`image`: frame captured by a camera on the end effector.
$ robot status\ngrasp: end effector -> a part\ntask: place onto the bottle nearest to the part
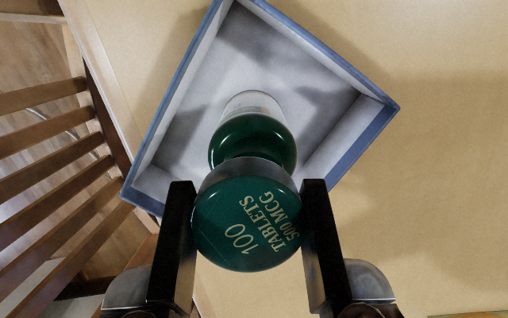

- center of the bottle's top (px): (252, 181)
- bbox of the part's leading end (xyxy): [198, 156, 298, 241]
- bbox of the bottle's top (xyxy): [219, 151, 285, 209]

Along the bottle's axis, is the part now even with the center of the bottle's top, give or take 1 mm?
no
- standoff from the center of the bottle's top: 19 mm
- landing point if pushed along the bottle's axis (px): (248, 178)

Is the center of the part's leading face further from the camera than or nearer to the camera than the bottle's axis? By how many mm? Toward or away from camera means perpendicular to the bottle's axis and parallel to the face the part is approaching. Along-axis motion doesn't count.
nearer, 2 mm

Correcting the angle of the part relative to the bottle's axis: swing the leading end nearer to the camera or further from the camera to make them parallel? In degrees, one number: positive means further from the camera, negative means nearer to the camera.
-2
